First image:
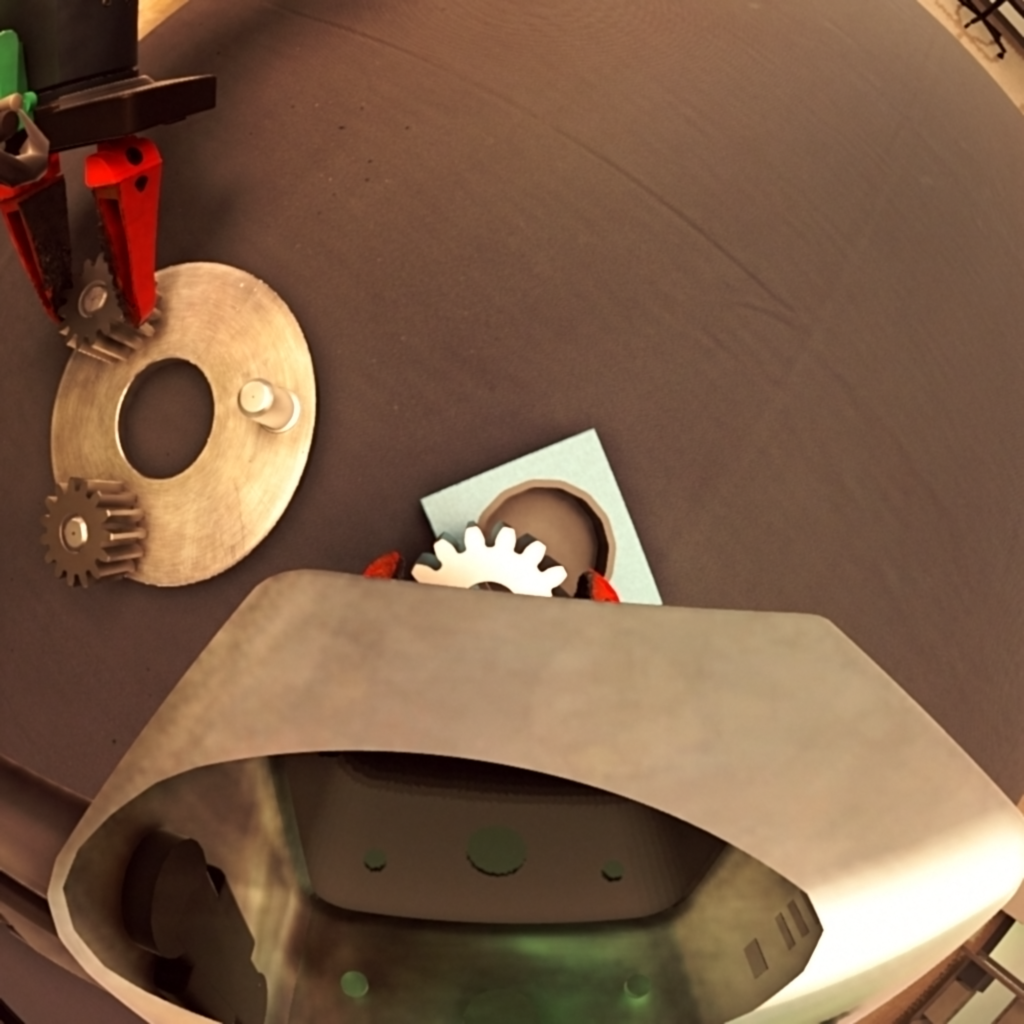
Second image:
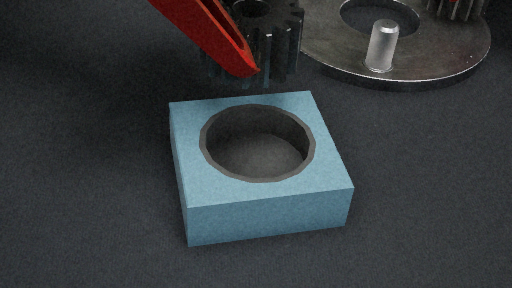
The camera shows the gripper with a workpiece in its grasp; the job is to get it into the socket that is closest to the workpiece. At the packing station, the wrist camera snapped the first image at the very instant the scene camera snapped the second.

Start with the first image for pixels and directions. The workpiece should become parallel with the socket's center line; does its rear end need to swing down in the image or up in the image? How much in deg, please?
Up, 1°
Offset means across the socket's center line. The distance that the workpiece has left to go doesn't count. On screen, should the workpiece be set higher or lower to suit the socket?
higher
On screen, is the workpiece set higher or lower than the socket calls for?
lower
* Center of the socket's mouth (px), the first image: (544, 553)
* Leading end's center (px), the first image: (484, 593)
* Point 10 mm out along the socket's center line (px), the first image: (549, 555)
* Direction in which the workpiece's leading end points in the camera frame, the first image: [-0.09, -0.03, 1.00]
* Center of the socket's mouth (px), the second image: (257, 140)
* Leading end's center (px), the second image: (249, 60)
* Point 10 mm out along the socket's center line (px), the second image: (259, 122)
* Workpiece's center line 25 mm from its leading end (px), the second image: (251, 8)
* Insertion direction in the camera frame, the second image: [-0.06, 0.73, 0.68]
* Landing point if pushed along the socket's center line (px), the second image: (246, 106)
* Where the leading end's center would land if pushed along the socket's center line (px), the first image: (481, 580)
